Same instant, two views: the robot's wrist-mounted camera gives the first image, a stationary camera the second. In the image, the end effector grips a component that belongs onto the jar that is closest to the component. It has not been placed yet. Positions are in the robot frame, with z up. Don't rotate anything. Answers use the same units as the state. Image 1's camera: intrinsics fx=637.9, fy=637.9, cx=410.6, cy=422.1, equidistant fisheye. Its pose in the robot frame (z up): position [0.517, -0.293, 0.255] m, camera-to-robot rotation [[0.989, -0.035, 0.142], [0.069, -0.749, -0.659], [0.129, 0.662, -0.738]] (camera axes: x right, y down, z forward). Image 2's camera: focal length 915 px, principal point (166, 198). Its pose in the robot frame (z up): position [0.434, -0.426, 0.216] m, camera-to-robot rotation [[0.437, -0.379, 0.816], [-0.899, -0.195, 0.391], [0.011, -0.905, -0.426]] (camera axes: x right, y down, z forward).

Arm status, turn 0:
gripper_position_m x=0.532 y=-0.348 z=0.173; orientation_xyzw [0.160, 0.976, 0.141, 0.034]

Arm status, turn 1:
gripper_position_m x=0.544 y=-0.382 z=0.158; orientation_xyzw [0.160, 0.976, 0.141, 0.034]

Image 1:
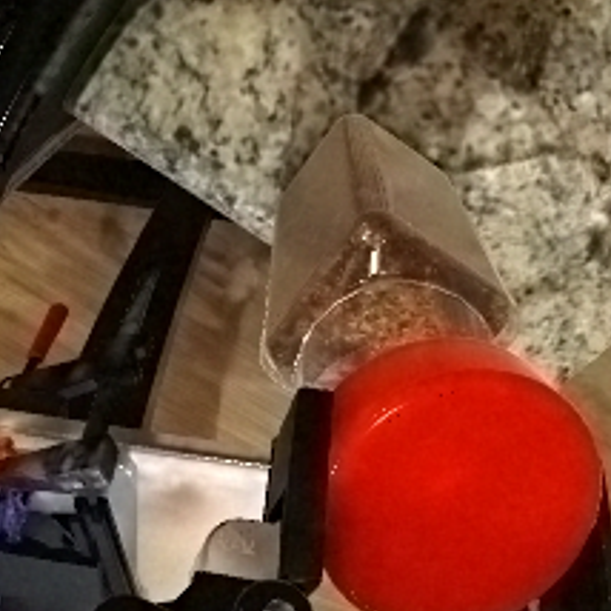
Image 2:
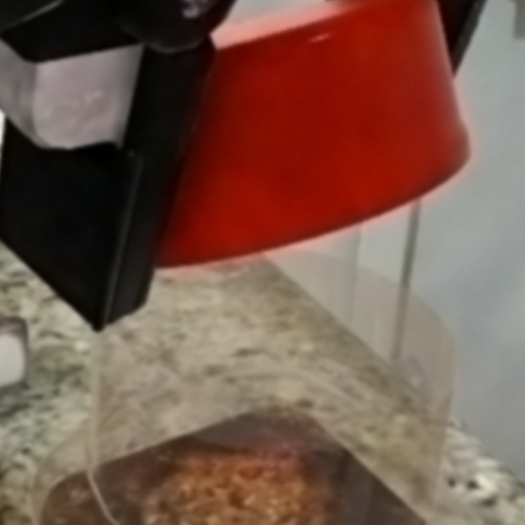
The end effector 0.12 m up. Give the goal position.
x=0.544 y=-0.382 z=0.278
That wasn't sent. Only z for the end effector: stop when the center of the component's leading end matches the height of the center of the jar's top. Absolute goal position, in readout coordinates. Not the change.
x=0.544 y=-0.382 z=0.139
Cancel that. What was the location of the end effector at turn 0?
x=0.532 y=-0.348 z=0.173
